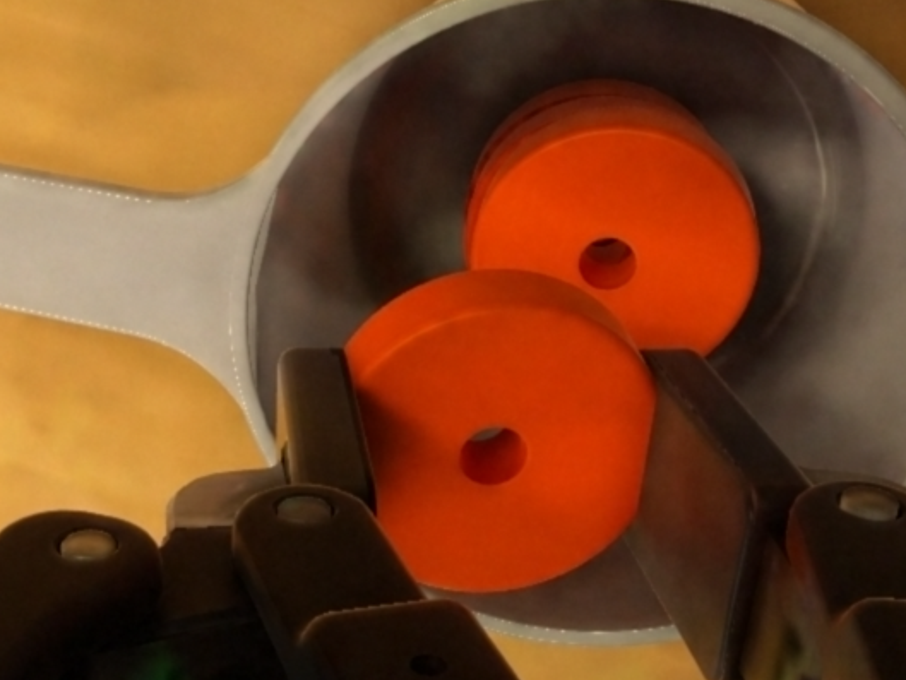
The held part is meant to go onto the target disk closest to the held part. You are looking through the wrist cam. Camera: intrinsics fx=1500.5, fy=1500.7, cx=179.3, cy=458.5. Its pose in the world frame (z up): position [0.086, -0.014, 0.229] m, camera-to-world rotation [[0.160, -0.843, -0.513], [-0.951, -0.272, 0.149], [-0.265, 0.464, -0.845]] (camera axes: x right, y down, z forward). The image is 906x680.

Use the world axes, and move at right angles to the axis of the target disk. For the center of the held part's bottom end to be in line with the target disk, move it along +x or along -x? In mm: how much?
+x, 7.4 mm
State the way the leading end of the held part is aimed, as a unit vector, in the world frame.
[0.00, 0.27, -0.96]
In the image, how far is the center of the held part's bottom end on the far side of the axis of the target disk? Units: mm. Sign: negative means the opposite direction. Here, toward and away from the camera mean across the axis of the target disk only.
5.4
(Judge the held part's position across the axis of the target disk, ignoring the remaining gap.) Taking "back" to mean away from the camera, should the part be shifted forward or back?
forward
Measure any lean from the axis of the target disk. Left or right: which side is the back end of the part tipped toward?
Right
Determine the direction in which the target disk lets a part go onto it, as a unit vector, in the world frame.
[0.00, 0.00, -1.00]
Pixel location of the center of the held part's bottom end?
(480, 413)
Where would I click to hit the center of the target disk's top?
(611, 263)
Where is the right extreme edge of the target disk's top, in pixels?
(758, 279)
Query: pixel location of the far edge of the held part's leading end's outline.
(463, 546)
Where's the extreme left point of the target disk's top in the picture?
(469, 248)
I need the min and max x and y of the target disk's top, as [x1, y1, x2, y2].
[470, 126, 760, 389]
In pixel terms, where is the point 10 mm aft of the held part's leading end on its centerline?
(496, 458)
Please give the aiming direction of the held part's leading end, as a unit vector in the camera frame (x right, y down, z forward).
[0.00, -0.52, 0.85]
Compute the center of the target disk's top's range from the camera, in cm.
20.8 cm
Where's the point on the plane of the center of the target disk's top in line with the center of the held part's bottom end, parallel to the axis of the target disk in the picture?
(507, 290)
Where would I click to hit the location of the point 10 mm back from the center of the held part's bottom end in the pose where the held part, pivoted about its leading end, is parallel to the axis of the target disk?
(472, 453)
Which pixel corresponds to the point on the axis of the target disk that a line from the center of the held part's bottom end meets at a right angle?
(603, 385)
